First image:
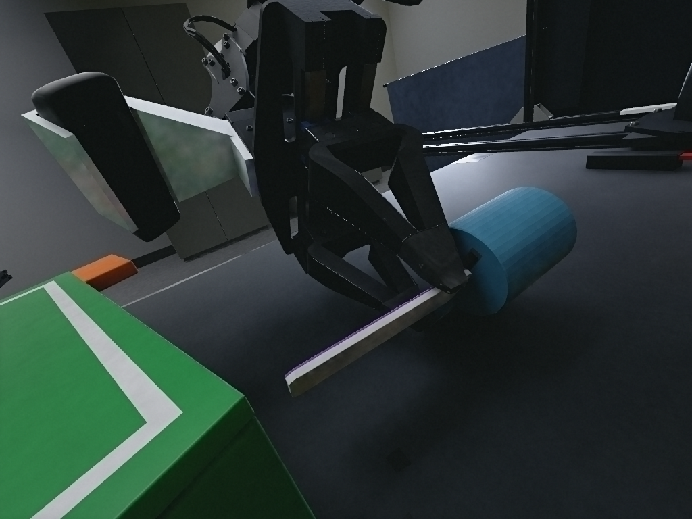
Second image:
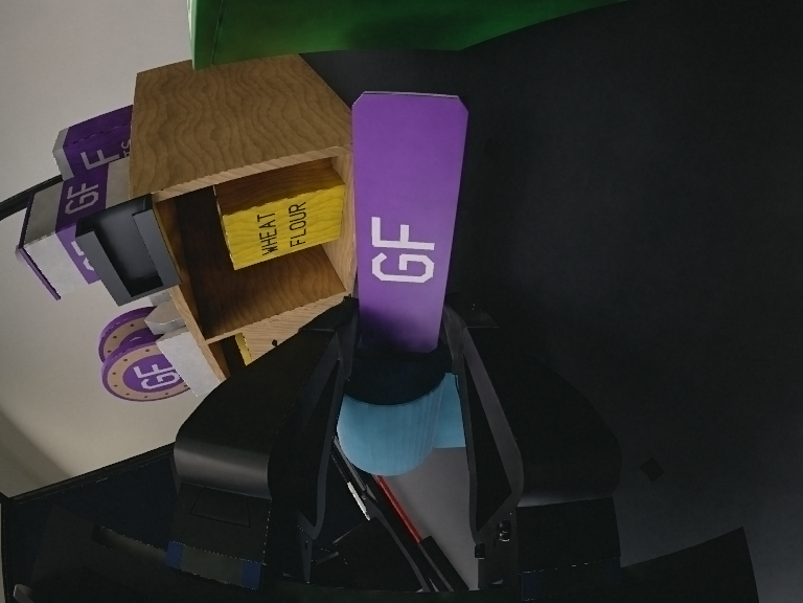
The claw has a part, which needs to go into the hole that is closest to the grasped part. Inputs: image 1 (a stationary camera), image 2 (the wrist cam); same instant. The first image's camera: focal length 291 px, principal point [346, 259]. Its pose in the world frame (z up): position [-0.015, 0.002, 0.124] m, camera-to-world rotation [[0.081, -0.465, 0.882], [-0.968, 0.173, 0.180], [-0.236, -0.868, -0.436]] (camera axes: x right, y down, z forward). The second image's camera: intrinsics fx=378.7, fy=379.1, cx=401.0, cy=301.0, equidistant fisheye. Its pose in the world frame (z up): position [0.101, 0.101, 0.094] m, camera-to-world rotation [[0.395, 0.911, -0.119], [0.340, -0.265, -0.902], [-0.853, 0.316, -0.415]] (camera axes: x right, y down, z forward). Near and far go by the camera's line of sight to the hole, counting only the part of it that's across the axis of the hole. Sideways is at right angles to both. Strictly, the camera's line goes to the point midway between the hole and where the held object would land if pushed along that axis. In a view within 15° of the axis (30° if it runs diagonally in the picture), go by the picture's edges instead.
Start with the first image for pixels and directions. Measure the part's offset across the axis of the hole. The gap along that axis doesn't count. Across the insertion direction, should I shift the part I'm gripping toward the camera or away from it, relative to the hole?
I should shift it toward the camera.
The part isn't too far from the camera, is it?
Yes, it is.
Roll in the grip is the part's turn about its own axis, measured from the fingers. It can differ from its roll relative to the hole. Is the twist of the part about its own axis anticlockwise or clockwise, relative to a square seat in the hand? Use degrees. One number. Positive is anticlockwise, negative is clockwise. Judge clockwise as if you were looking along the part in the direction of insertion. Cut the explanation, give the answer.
-1
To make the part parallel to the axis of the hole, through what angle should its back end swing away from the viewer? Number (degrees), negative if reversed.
-1
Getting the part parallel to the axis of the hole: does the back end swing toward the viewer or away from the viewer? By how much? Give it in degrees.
Toward, 1°
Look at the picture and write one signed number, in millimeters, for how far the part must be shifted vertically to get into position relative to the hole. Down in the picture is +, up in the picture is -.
-3 mm
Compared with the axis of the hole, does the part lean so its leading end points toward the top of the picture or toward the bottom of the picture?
Down
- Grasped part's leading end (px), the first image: [459, 283]
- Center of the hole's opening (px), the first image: [460, 273]
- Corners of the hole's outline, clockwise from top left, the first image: [470, 251], [479, 259], [452, 291], [445, 284]
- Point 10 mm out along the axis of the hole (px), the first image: [445, 283]
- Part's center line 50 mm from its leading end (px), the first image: [369, 338]
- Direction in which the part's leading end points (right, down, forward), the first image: [0.84, -0.39, 0.37]
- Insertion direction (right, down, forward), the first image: [0.81, -0.42, 0.40]
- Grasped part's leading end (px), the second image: [399, 347]
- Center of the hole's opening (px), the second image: [386, 355]
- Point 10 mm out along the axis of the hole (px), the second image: [385, 334]
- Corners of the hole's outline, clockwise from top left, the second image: [348, 348], [425, 352], [424, 361], [346, 357]
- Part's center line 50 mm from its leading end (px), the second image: [405, 222]
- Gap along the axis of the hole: 0.1 cm
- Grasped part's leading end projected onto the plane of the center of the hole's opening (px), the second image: [399, 350]
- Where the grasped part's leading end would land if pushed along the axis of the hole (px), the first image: [461, 282]
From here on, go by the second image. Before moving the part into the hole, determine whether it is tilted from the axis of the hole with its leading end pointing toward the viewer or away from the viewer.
Away
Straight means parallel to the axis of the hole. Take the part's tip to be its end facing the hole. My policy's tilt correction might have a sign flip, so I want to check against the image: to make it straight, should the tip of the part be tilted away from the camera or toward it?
The tip should be tilted toward the camera.
